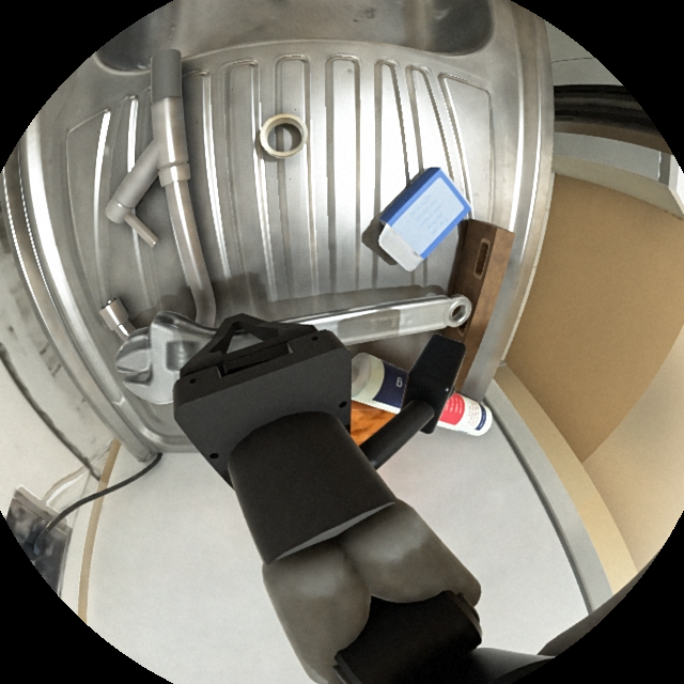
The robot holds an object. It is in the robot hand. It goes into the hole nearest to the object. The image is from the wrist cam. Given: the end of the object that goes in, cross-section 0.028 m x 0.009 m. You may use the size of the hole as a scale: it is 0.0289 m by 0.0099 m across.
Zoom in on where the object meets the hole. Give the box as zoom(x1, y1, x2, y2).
zoom(380, 210, 540, 370)
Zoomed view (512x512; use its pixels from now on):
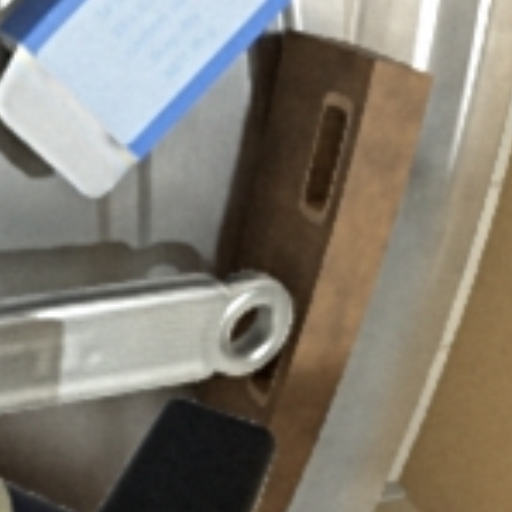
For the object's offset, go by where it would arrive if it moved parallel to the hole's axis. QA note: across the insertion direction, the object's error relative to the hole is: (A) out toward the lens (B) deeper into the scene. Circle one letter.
A
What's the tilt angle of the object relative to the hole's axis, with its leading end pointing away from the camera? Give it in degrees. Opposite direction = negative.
2
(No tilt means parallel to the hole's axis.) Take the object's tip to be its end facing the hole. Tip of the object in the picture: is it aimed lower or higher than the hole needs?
higher
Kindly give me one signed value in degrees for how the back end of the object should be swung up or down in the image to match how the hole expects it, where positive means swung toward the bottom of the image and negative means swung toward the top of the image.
-7°
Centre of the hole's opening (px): (271, 347)
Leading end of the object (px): (283, 317)
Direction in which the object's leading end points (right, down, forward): [0.97, -0.17, 0.19]
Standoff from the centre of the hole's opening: 2 mm
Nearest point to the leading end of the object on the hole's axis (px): (266, 347)
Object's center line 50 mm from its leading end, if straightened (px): (127, 317)
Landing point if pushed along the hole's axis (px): (288, 317)
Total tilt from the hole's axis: 7°
